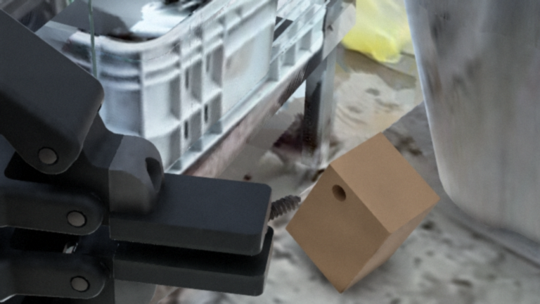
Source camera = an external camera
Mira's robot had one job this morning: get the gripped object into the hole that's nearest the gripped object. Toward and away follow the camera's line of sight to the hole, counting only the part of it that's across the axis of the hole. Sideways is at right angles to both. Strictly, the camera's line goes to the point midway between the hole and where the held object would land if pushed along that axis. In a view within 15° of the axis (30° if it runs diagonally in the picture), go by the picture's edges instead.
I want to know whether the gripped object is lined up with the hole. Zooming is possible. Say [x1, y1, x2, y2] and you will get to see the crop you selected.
[260, 90, 400, 230]
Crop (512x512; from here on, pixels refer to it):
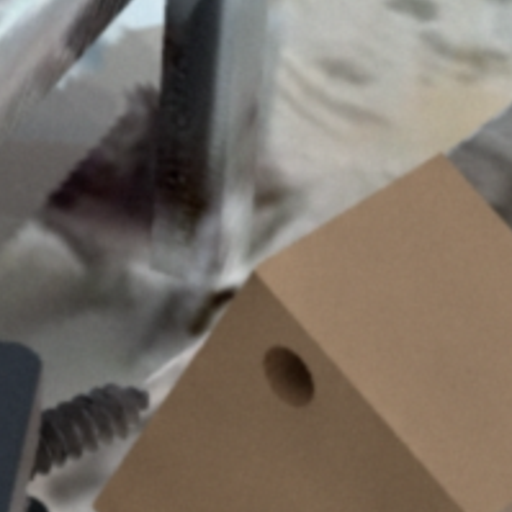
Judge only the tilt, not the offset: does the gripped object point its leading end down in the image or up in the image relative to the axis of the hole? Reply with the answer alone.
Down
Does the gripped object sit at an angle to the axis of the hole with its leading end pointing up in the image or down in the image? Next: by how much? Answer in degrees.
Down, 7°
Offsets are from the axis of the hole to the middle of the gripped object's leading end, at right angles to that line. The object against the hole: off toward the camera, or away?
toward the camera
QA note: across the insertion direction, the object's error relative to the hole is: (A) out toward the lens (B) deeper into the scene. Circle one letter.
A
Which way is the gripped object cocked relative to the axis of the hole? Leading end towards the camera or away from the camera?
Towards
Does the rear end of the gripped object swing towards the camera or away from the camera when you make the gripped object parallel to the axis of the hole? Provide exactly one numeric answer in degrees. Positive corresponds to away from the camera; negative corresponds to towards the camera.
-4
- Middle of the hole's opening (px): (288, 376)
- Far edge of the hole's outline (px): (271, 387)
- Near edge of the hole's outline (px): (306, 365)
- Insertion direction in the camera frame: [0.70, -0.41, 0.58]
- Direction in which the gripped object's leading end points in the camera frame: [0.79, -0.33, 0.51]
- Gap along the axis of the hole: 18.8 mm
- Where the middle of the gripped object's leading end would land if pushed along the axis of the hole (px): (318, 289)
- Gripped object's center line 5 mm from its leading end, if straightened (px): (97, 427)
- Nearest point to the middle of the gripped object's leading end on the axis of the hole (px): (118, 485)
